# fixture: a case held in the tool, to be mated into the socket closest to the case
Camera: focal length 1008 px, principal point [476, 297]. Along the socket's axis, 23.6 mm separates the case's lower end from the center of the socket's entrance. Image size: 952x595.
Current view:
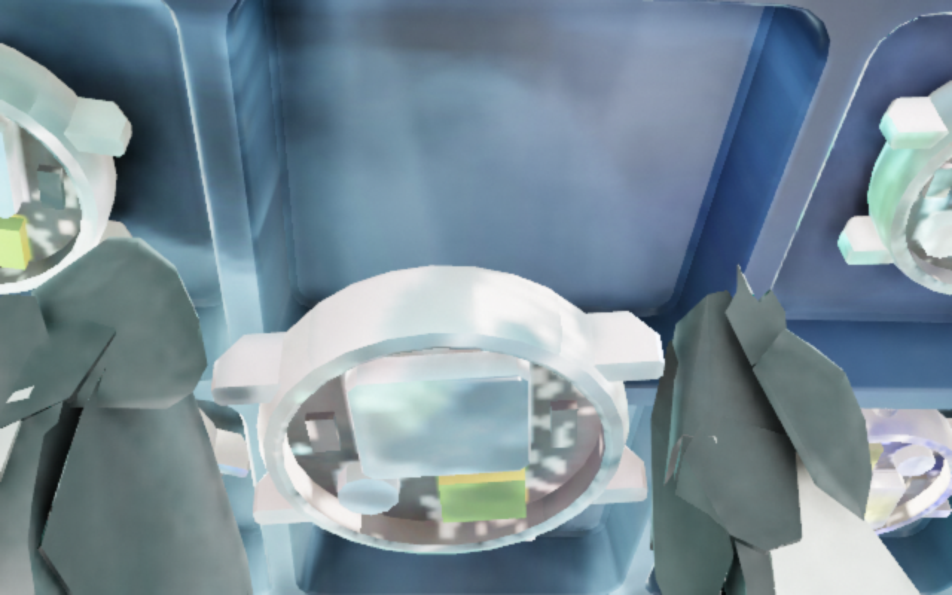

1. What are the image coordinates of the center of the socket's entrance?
[509, 226]

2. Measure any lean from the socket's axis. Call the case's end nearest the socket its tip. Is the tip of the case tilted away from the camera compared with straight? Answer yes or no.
yes

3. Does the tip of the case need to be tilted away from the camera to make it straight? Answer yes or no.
no

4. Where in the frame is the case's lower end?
[443, 383]

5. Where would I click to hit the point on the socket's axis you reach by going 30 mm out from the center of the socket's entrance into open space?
[526, 430]

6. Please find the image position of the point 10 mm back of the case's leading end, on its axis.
[445, 460]

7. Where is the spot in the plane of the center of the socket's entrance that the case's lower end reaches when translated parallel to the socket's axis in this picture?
[440, 229]

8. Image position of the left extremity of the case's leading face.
[273, 394]

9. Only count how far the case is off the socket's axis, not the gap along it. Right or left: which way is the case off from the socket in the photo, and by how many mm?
Left, 8 mm

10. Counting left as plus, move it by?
-8 mm

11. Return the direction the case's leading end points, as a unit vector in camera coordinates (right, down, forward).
[-0.05, -0.70, 0.72]
